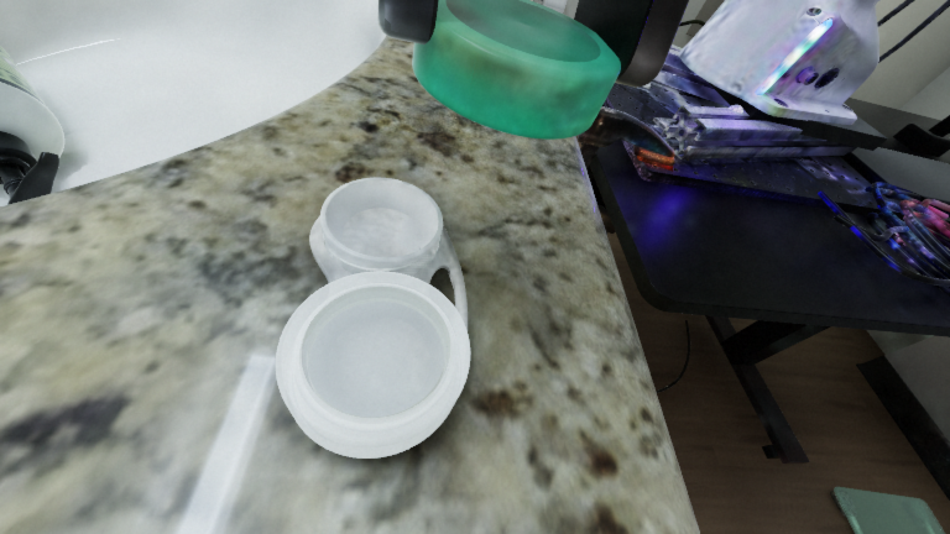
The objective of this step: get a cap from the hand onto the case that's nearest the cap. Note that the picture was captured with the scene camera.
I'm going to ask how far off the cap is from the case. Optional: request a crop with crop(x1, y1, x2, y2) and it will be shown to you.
crop(280, 0, 720, 440)
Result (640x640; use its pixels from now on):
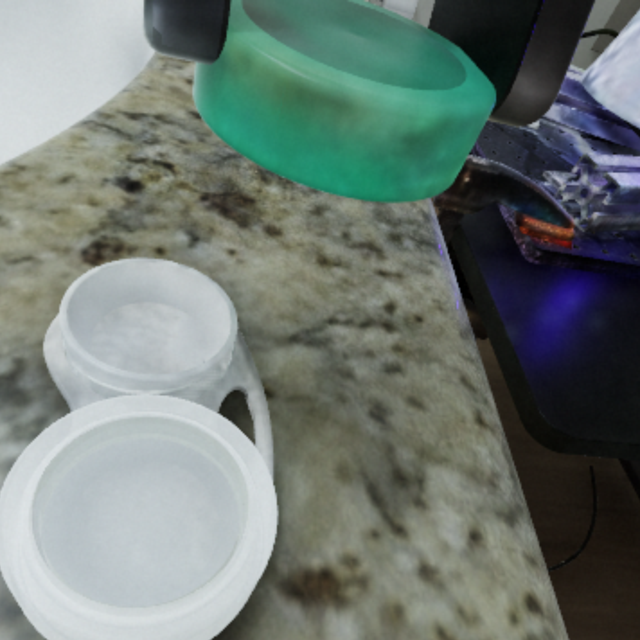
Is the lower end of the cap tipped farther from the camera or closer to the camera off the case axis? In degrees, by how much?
closer, 0.8°
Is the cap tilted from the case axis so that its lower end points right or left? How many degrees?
left, 1.3°
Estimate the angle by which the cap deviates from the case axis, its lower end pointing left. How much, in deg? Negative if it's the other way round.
1.3
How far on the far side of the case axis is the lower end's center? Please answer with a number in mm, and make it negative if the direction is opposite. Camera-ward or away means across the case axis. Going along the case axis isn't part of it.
1.0
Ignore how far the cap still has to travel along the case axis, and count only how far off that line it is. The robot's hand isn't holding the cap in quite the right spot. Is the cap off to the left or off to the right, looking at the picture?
It's off to the right.
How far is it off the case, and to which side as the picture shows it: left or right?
18.8 mm to the right
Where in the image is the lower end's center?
(329, 125)
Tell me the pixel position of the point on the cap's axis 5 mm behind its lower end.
(343, 78)
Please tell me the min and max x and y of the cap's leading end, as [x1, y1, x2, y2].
[192, 63, 455, 204]
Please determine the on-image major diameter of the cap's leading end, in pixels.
277 px
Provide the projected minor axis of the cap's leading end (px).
114 px
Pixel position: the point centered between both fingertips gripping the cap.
(332, 84)
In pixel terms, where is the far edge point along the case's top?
(167, 258)
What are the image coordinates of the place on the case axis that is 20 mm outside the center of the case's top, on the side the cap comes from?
(156, 197)
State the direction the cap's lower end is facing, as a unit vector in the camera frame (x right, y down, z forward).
[-0.24, 0.62, 0.75]
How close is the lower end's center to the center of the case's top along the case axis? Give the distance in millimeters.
33.0 mm
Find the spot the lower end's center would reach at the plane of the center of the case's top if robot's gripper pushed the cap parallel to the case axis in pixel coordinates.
(271, 329)
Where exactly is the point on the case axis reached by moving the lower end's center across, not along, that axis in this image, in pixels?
(160, 88)
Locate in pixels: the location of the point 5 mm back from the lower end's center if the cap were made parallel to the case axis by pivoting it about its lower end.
(342, 78)
